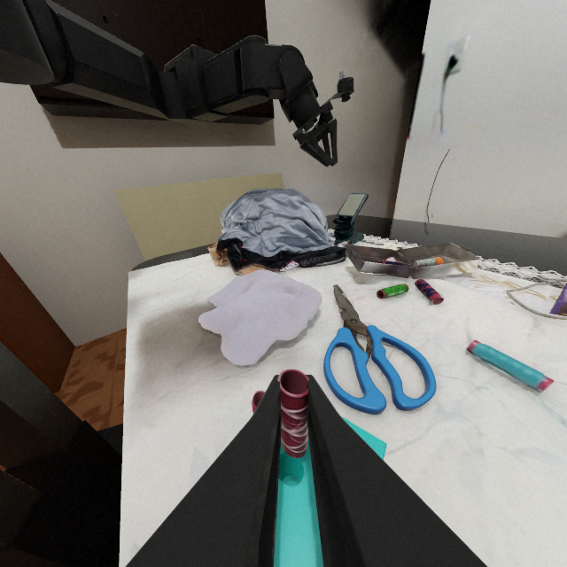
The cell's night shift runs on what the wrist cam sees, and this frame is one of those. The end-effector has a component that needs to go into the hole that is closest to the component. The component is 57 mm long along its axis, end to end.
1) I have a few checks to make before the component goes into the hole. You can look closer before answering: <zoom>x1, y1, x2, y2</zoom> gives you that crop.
<zoom>220, 360, 380, 520</zoom>
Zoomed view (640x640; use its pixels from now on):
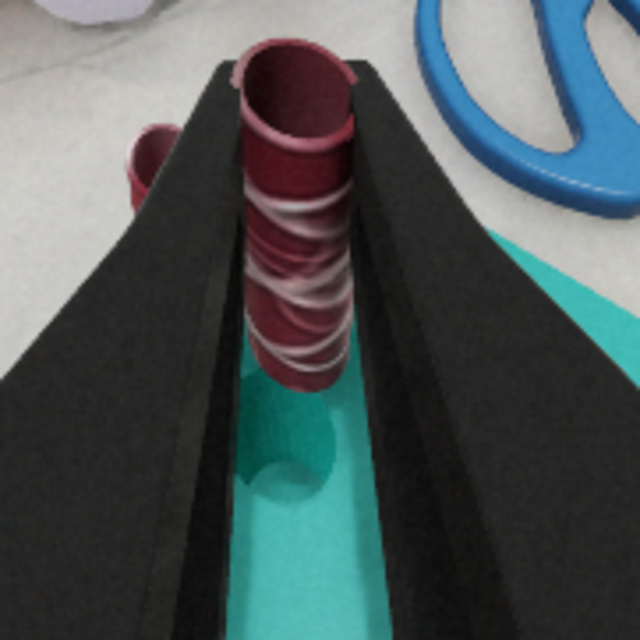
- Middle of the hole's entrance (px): (278, 432)
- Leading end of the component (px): (297, 335)
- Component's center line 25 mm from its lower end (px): (297, 242)
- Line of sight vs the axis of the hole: 19 degrees
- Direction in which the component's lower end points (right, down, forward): [0.03, 0.88, 0.48]
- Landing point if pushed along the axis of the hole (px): (301, 370)
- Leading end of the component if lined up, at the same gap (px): (273, 398)
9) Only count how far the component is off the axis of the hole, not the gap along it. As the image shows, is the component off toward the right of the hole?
Yes
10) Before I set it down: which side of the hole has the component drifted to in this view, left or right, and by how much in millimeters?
Right, 4.6 millimeters
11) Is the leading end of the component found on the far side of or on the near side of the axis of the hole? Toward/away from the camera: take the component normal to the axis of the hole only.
Far side
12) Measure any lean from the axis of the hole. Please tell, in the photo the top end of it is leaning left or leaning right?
right
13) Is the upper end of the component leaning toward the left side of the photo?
No
